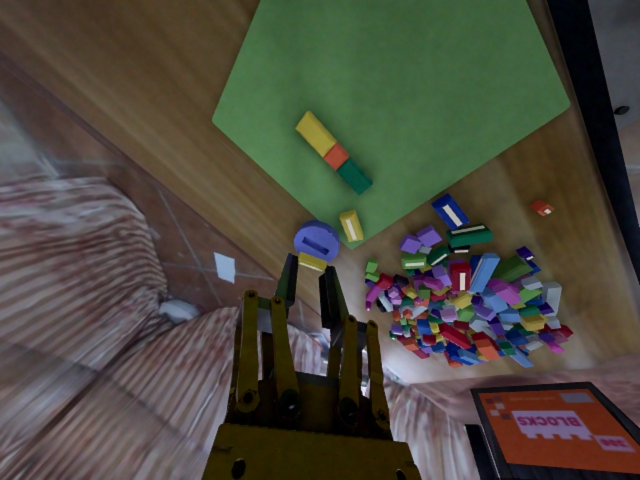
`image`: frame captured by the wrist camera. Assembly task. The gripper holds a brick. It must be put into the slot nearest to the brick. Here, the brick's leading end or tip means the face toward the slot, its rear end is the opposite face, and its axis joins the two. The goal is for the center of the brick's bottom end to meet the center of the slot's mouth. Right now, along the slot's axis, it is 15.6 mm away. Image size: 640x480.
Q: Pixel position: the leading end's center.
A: (312, 258)
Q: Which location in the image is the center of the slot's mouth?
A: (315, 246)
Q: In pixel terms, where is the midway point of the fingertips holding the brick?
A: (309, 267)
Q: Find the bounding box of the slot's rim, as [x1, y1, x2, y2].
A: [301, 236, 329, 255]
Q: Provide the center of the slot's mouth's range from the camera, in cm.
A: 22.1 cm
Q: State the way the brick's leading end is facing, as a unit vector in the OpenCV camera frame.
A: [0.08, -0.70, 0.71]
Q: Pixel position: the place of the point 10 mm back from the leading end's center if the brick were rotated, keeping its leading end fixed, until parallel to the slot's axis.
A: (310, 264)
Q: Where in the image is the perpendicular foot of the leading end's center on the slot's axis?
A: (312, 254)
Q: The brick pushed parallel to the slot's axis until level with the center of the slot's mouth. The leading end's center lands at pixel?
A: (315, 249)
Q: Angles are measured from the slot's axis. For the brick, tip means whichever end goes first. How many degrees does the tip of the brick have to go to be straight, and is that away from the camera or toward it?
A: 7°, away from the camera
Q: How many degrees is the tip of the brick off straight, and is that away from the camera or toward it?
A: 7°, toward the camera
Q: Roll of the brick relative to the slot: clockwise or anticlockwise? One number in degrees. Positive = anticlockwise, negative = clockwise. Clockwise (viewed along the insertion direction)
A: +1
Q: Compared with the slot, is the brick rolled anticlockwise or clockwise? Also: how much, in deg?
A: Anticlockwise, 1°
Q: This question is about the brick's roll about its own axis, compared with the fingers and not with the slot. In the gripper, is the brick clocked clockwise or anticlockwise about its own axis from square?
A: Clockwise
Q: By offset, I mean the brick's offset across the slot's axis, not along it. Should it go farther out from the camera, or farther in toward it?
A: Farther in toward the camera, 5.2 mm.
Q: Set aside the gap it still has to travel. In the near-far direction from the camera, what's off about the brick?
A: It's too far from the camera.
